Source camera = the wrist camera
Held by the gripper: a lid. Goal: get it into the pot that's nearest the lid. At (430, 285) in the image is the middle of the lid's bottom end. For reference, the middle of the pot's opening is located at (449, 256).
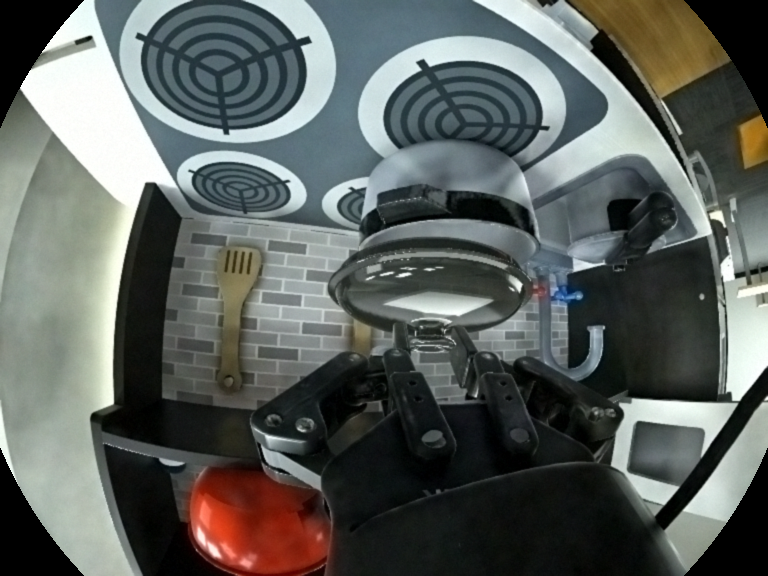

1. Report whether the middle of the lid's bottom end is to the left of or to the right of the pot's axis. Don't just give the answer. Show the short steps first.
Leading end at (430, 285), pot at (449, 256)
Gap along the axis ≈ 23.4 mm
Pushed straight in, it lands at (430, 249)
Its miss has a component of 18.7 px left
Scale that way ≈ 1.51 px/mm
Offset = 18.7 / 1.51 = 12.4 mm
Answer: left
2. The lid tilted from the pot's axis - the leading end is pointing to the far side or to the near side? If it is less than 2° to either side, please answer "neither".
far side
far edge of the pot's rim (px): (447, 276)
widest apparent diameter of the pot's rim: 173 px
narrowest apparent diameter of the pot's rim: 54 px
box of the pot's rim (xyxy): [363, 222, 535, 276]
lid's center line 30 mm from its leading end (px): (430, 333)
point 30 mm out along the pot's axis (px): (449, 300)
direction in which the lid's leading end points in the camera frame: [0.06, -0.92, 0.38]
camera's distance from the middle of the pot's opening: 19.8 cm
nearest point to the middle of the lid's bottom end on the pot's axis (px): (449, 290)
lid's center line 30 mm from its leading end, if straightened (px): (429, 335)
